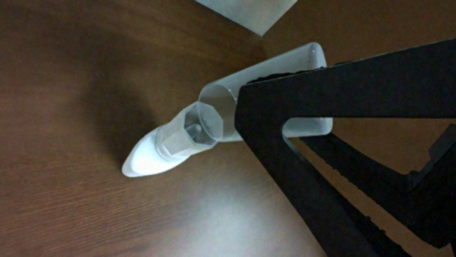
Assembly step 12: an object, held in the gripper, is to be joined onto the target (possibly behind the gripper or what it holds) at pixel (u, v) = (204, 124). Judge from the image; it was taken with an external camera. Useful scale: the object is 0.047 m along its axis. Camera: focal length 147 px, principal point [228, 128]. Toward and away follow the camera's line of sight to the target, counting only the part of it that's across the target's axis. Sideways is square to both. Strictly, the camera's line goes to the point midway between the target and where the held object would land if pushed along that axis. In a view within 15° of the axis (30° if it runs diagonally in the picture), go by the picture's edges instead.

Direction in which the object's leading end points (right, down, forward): [-0.75, 0.09, 0.65]
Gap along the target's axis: 6.5 mm

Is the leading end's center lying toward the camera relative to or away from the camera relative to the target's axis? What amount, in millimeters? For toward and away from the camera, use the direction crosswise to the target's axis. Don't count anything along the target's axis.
Away, 8.9 mm

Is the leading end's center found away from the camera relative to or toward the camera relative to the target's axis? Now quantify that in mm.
Away, 8.9 mm
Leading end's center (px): [221, 112]

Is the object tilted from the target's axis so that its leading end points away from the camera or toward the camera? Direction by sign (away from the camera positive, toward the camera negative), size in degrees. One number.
-4
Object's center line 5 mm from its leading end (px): [228, 110]

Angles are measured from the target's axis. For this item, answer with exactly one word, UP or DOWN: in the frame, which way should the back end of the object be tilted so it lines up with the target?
UP

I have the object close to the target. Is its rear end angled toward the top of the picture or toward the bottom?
Bottom
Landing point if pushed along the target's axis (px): [214, 116]
